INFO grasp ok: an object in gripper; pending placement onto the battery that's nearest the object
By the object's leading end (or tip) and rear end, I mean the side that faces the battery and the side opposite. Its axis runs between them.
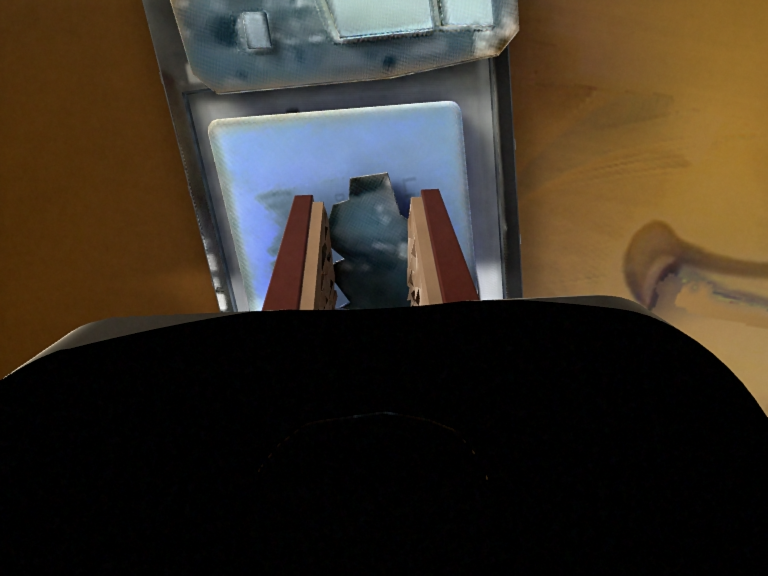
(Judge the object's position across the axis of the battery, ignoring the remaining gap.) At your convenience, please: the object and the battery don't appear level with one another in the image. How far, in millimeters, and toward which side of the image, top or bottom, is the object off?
Toward the bottom, 1 mm

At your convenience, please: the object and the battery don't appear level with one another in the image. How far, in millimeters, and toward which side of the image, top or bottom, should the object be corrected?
Toward the top, 1 mm

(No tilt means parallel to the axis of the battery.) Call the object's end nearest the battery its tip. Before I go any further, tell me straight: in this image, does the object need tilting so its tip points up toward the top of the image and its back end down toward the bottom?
Yes

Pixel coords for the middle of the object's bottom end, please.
(376, 286)

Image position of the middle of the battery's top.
(359, 277)

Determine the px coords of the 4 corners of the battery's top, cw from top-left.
(202, 121), (461, 82), (490, 406), (277, 436)

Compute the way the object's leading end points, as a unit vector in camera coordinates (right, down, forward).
[-0.03, -0.15, 0.99]

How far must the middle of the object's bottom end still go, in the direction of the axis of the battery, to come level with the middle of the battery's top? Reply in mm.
Can't tell exactly when looking along the axis: about 3 to 15 mm. A look from the side would help.

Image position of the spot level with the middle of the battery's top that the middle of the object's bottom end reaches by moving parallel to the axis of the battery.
(375, 281)
